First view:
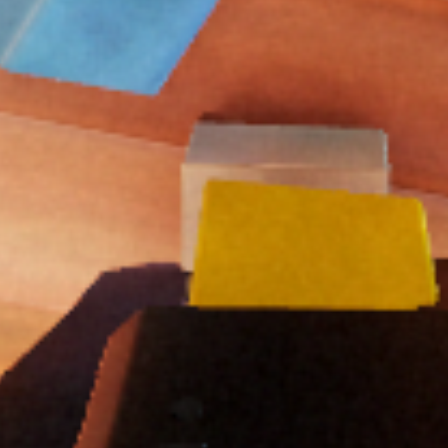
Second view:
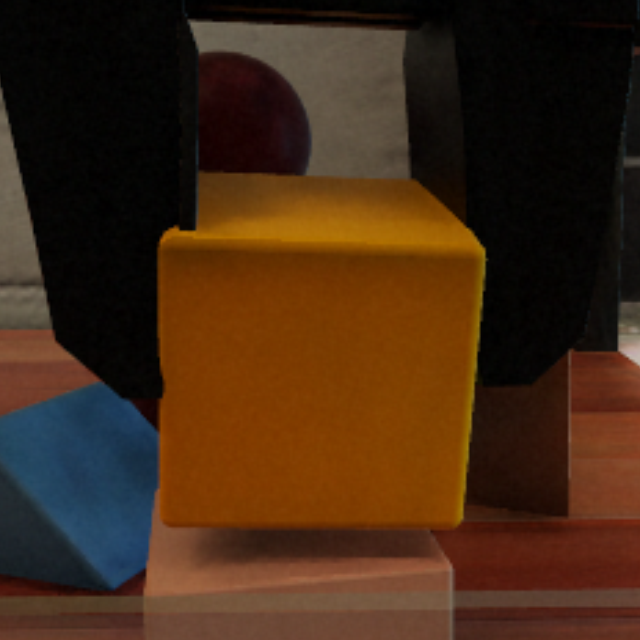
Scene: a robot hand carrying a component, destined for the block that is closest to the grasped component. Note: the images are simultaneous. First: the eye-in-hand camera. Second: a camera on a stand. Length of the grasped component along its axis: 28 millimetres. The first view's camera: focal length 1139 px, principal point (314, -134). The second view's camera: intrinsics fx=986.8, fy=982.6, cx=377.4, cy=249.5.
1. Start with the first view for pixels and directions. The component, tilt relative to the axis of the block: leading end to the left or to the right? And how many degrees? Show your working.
Leading end at (301, 272)
10 mm back along its center line: (301, 327)
If it were straight, that would be at (299, 314)
The difference has a component of 2.9 px to the right
At about 8.03 px/mm, that's 2.9 / 8.03 = 0.4 mm
Its back end leans asin(0.4 / 10) = 2° that way, so its leading end points to the left
Answer: 2° left
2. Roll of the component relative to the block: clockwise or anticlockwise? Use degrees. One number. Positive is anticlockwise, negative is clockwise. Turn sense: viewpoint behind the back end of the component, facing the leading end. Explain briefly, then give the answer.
Across its leading end, its midline runs from (194, 262) to (406, 282)
Matched to the block, that would run from (194, 270) to (407, 274)
So it's rolled about 5° clockwise
Answer: -5
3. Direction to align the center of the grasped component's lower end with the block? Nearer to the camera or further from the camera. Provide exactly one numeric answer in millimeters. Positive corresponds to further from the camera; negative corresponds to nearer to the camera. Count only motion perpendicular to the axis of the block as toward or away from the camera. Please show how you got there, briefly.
The first view: leading end at (301, 272), block at (283, 262)
The second view: leading end at (309, 460), block at (288, 522)
Let g be the gap along the axis, d the offset away from the first view's camera, and s the offset to the right in the first view
s ≈ 2.5 mm
In the first view it looks 1.1 mm out along the axis: 0.49 g + 0.87 d - 0.01 s = 1.1
In the second view it looks 6.2 mm out along the axis: 0.94 g - 0.35 d + 0.02 s = 6.2
Solving: g = 5.8 mm, d = -2.0 mm
Answer: 2.0
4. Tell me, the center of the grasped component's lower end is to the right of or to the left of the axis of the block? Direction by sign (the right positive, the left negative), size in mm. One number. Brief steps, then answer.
Leading end at (301, 272), block at (283, 262)
Gap along the axis ≈ 5.8 mm
Pushed straight on, it lands at (302, 249)
Its miss has a component of 18.3 px to the right
Scale that way ≈ 7.24 px/mm
Offset = 18.3 / 7.24 = 2.5 mm
Answer: 2.5
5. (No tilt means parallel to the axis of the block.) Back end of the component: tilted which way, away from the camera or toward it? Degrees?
Away from the camera, 11°
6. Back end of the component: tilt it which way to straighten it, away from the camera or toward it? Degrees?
Toward the camera, 11°
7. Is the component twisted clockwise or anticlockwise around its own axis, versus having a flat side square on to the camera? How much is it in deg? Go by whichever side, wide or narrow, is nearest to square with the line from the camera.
7° clockwise
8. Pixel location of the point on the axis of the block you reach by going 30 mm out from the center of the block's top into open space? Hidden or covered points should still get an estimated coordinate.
(272, 401)
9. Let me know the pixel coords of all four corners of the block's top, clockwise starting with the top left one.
(180, 161), (391, 169), (381, 359), (178, 352)
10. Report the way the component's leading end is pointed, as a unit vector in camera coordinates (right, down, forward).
[-0.01, -0.36, 0.93]
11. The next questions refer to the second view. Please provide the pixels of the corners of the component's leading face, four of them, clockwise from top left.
(188, 402), (424, 406), (463, 533), (158, 532)
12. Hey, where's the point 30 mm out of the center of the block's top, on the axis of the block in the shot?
(283, 237)
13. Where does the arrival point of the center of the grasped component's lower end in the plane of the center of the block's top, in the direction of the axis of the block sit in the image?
(310, 513)
